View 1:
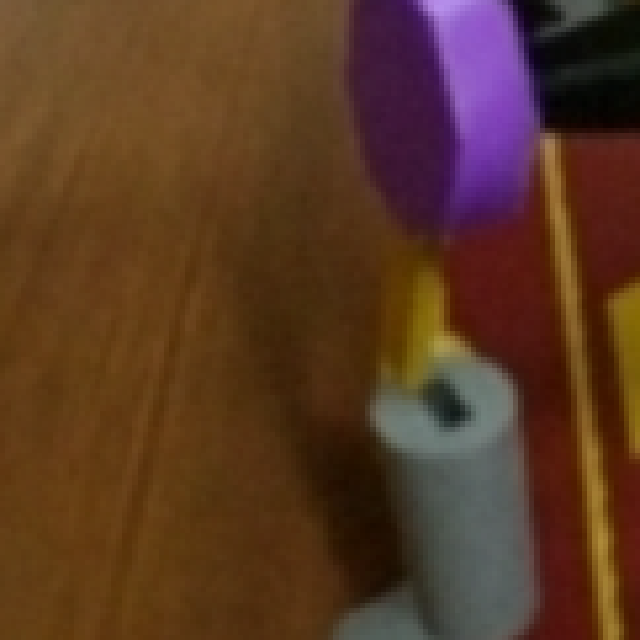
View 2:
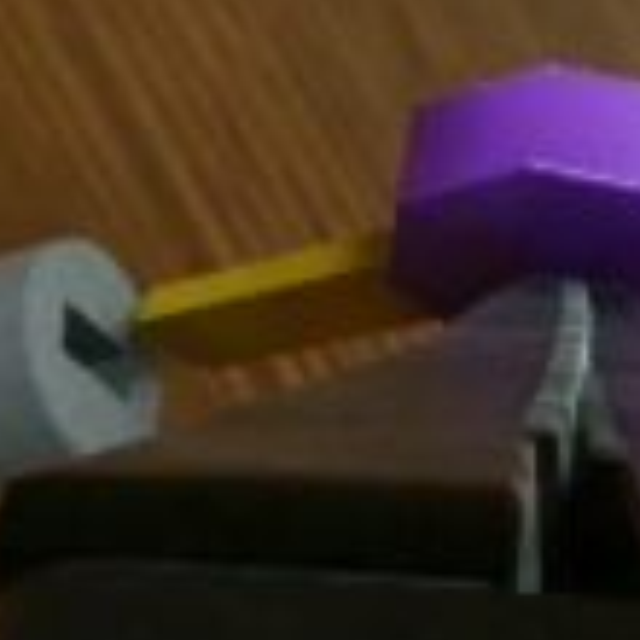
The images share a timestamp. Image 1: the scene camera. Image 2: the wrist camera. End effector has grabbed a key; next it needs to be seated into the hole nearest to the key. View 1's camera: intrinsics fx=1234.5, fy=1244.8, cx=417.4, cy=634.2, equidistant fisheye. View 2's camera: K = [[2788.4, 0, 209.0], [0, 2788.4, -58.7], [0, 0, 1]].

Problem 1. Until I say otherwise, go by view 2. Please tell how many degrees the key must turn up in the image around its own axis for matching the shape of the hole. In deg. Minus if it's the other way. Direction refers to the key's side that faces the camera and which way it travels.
-2
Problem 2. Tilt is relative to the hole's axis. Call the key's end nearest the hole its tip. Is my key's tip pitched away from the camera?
Yes.
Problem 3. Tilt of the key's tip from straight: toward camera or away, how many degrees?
Away, 14°
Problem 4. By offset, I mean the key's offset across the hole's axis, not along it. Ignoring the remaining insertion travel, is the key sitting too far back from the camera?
Yes.
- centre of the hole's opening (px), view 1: (443, 402)
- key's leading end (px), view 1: (401, 379)
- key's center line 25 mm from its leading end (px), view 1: (419, 219)
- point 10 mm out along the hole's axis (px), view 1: (432, 337)
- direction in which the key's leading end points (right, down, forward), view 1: [-0.09, 0.51, 0.86]
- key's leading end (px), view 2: (155, 337)
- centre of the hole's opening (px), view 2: (97, 353)
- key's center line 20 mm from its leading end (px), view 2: (357, 288)
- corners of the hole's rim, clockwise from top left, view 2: (64, 298), (133, 356), (129, 406), (59, 349)
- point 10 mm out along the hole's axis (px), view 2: (214, 321)
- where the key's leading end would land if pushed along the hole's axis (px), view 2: (133, 343)
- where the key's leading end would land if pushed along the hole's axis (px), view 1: (403, 391)
